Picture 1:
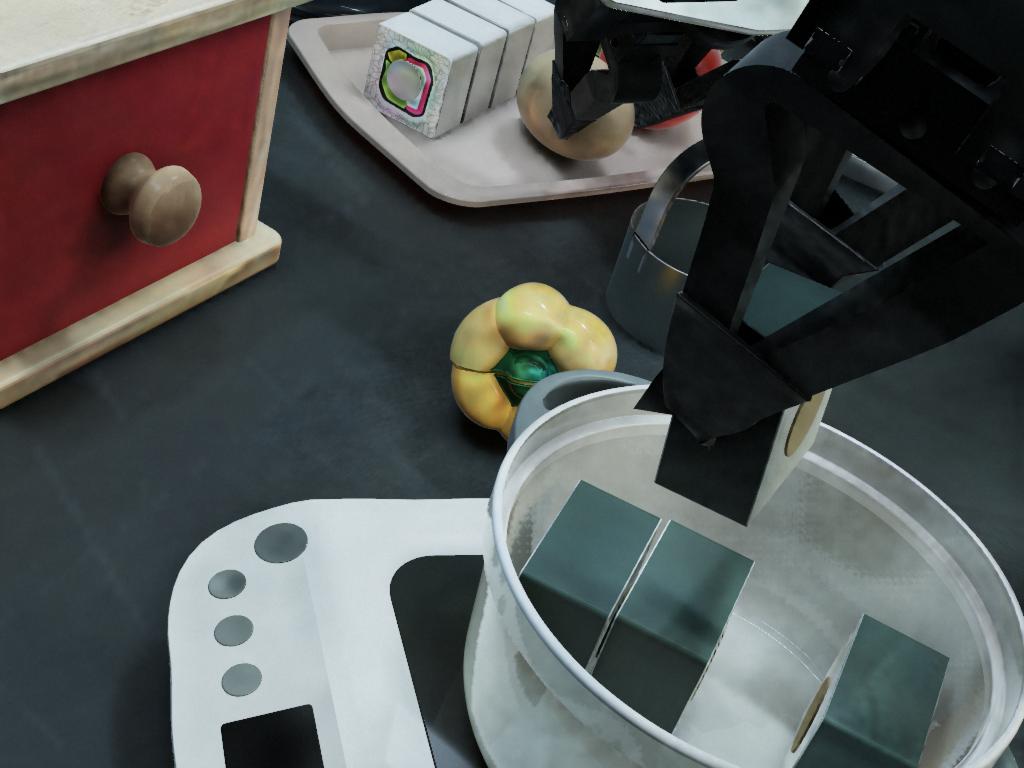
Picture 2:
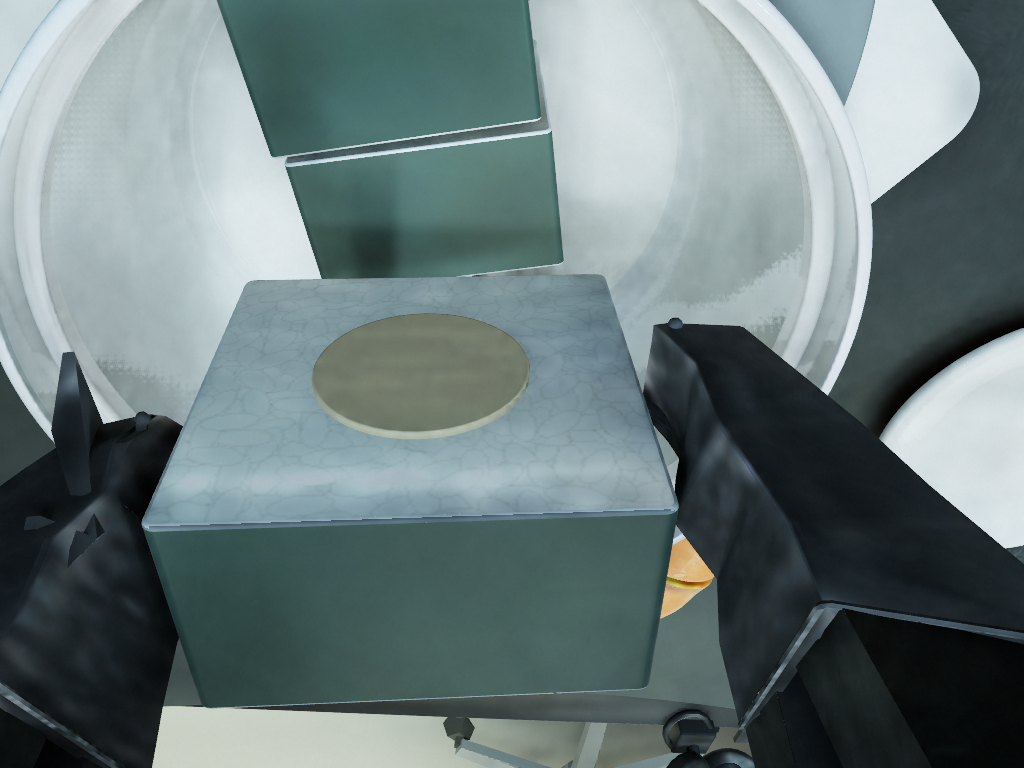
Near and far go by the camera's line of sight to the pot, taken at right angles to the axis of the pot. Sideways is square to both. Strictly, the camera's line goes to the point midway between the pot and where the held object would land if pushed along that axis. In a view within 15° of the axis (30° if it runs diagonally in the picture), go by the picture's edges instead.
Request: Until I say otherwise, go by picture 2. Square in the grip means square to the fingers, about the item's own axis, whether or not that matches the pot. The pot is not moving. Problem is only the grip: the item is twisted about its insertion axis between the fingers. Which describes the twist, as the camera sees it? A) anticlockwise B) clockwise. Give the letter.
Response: B
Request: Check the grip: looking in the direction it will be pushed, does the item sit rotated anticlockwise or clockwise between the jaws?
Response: It sits rotated clockwise between the jaws.
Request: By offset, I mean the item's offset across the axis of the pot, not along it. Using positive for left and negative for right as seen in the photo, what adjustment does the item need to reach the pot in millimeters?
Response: -1.0 mm
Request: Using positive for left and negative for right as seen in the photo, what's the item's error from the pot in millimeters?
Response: +1.0 mm
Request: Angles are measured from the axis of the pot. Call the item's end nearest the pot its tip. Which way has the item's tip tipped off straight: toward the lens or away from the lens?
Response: Away from the lens, by 6°.
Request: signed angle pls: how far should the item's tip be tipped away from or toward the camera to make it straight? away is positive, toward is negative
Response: -6°
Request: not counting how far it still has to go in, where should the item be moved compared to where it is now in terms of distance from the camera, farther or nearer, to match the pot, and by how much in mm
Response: farther, 13.7 mm
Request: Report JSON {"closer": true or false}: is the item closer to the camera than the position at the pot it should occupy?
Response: {"closer": true}
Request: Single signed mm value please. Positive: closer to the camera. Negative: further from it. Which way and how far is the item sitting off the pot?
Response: 13.7
